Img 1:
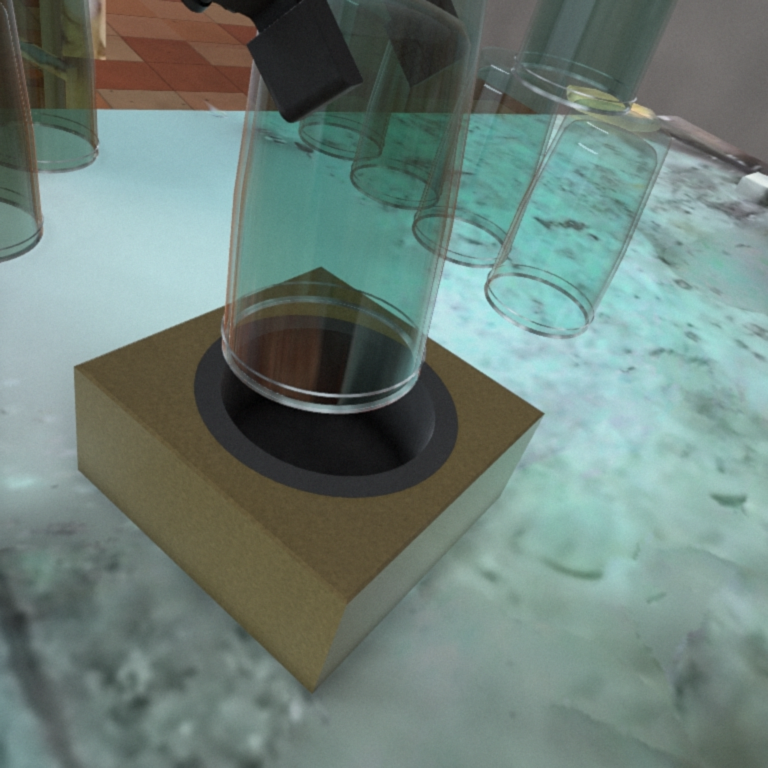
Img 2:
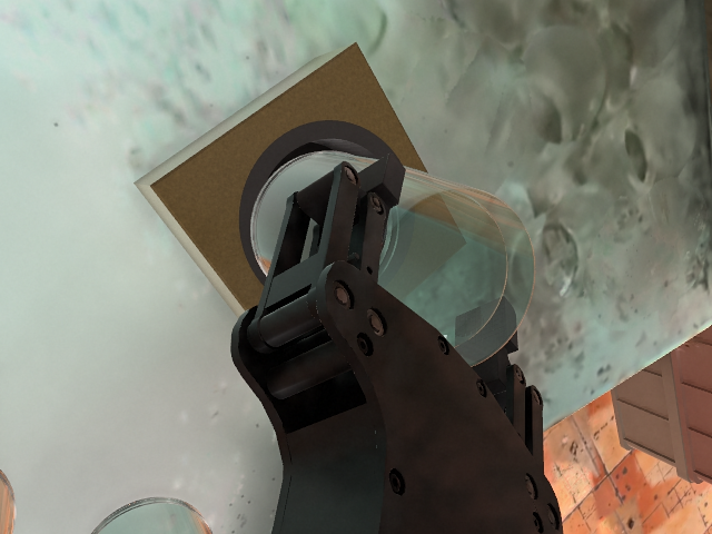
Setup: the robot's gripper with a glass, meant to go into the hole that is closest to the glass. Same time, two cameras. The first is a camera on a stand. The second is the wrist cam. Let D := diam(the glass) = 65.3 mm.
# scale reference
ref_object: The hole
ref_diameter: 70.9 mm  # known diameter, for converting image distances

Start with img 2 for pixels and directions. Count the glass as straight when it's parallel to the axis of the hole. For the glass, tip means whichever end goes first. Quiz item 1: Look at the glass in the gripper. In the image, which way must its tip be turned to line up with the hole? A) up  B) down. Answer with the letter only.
B
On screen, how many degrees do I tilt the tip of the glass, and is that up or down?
4°, down
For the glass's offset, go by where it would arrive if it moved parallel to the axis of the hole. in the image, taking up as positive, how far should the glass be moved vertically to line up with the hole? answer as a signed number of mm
+4.4 mm
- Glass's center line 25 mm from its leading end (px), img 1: (333, 283)
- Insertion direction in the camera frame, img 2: [-0.45, -0.14, 0.88]
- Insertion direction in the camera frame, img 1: [-0.25, 0.75, 0.62]
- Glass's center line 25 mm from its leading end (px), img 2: (345, 236)
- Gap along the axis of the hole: 1.06 cm
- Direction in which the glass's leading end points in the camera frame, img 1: [-0.18, 0.79, 0.58]
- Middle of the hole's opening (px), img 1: (331, 394)
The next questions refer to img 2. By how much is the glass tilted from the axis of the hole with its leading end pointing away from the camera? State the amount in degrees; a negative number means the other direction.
4
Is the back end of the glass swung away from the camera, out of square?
No
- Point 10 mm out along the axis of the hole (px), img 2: (342, 220)
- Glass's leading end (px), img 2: (323, 227)
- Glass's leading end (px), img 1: (323, 351)
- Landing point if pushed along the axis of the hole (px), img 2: (314, 225)
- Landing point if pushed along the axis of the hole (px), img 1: (317, 375)
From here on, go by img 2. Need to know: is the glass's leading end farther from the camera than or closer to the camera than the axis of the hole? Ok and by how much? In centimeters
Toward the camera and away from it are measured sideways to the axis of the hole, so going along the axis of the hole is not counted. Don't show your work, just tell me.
0.85 cm closer
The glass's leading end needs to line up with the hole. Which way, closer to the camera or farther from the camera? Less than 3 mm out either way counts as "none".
Farther
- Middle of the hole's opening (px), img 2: (332, 218)
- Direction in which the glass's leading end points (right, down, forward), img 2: [-0.38, -0.20, 0.90]
